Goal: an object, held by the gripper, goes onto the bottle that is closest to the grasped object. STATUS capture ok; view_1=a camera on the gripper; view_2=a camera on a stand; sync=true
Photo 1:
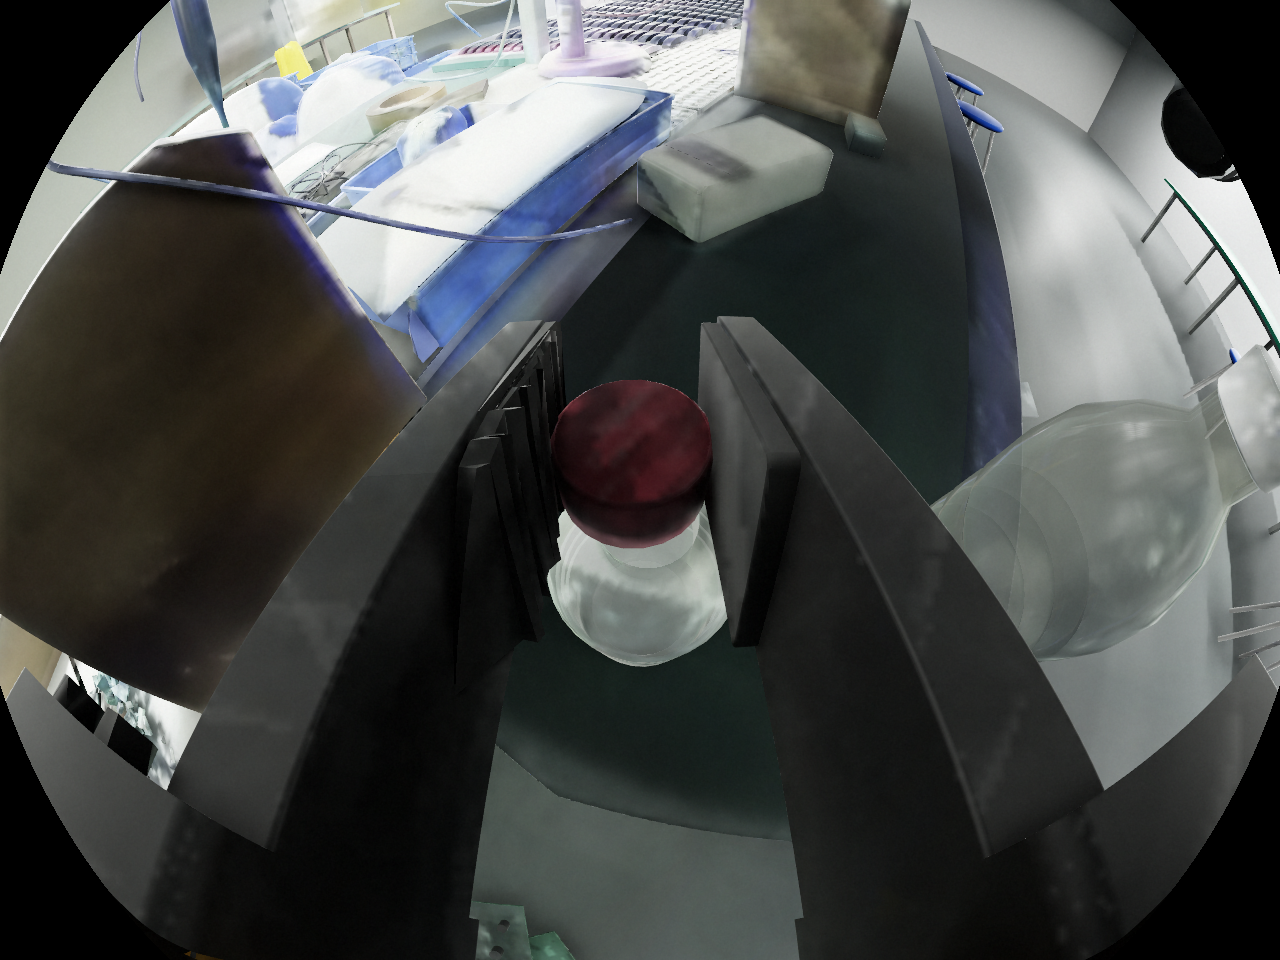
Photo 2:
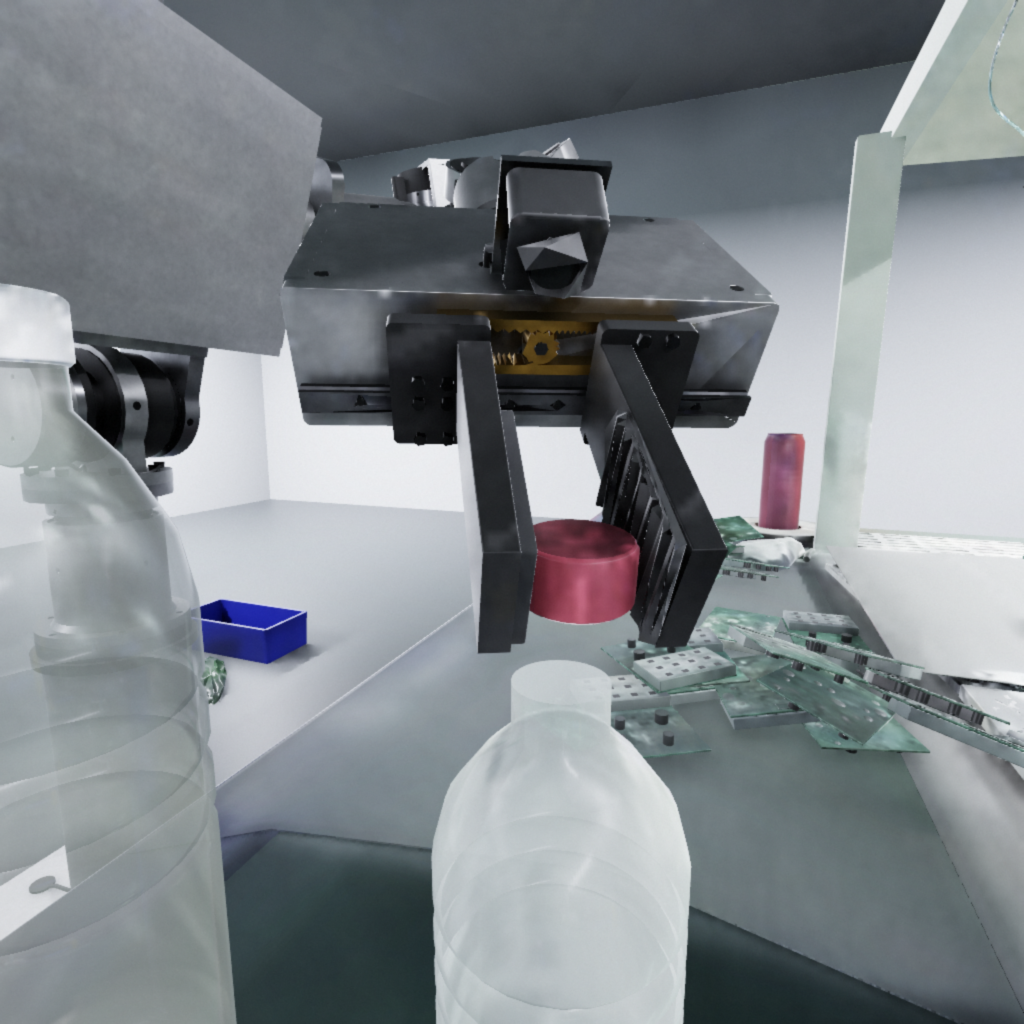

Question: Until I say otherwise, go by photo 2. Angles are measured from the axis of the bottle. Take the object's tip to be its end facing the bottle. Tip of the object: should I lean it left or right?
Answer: Right.
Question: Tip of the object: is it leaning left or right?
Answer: Left.
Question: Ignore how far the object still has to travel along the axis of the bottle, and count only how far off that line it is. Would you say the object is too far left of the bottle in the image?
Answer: No
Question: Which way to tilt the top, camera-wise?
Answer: Away from the camera.
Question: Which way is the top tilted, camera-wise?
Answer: Toward the camera.
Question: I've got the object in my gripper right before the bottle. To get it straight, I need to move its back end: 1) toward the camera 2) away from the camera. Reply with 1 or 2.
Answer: 2
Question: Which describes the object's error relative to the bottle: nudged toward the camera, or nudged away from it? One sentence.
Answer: It's nudged away from the camera.
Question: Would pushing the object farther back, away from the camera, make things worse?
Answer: Yes
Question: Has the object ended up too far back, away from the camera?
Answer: Yes
